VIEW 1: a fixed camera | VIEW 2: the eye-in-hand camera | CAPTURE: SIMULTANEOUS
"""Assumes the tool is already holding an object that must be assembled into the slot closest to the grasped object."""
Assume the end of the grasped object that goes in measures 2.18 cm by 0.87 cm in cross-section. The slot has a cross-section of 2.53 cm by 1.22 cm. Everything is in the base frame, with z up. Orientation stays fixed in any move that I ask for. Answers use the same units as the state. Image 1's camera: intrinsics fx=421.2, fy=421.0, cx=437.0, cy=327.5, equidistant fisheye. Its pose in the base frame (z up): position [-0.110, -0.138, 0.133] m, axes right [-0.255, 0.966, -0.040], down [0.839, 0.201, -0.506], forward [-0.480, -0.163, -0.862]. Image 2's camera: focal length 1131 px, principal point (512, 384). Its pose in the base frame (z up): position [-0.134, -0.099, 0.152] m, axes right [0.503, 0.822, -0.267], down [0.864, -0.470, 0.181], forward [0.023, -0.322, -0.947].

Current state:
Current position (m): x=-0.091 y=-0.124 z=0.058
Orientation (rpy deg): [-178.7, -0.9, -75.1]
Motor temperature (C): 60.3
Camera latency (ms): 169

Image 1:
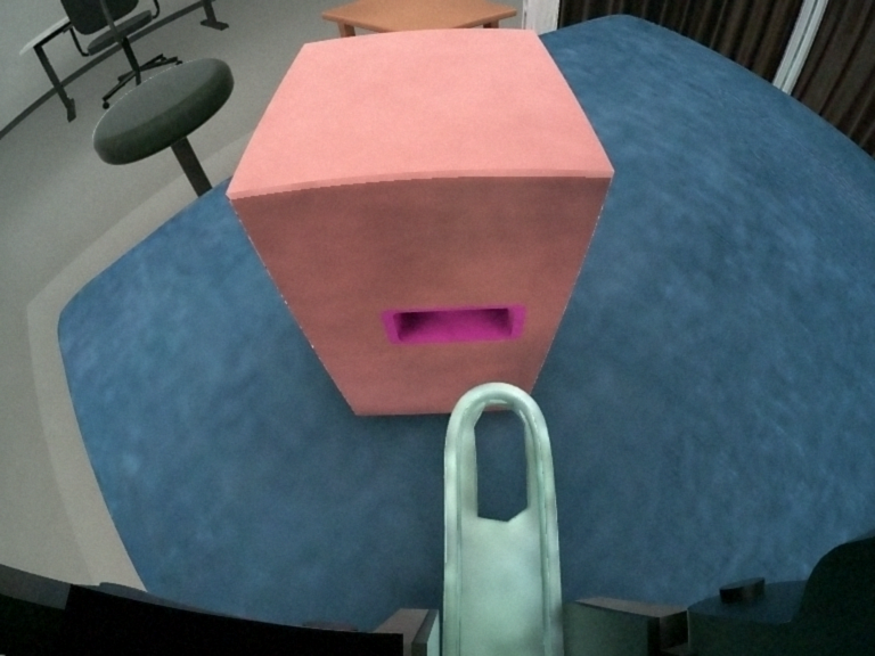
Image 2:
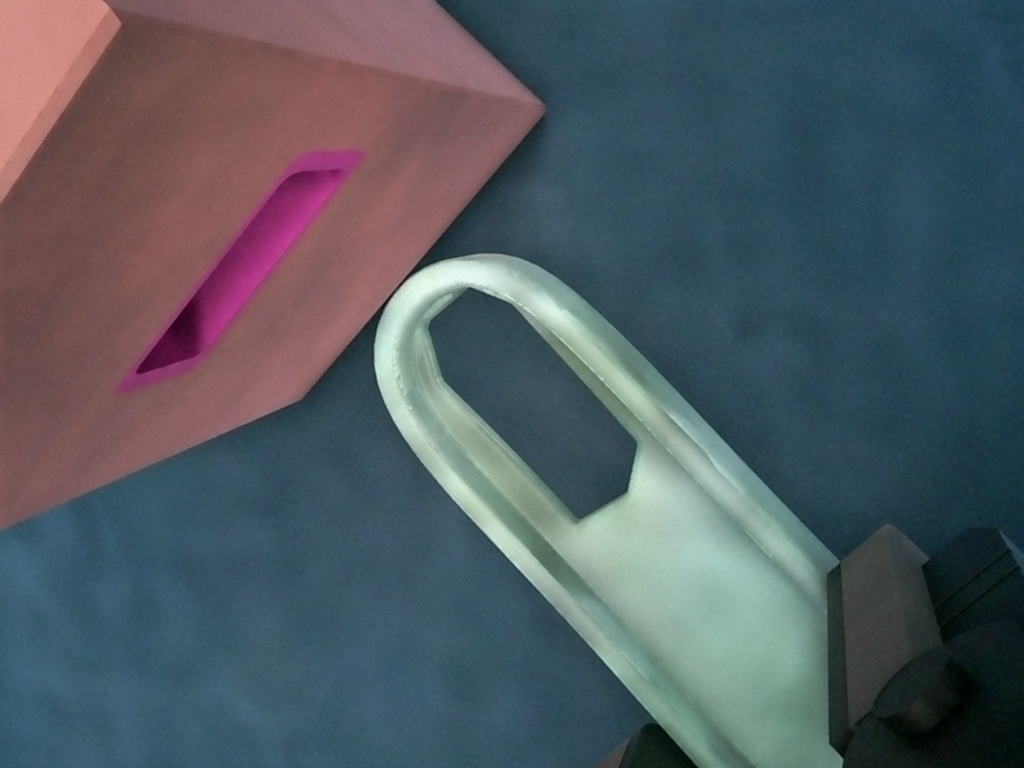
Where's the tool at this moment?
x=-0.091 y=-0.124 z=0.058
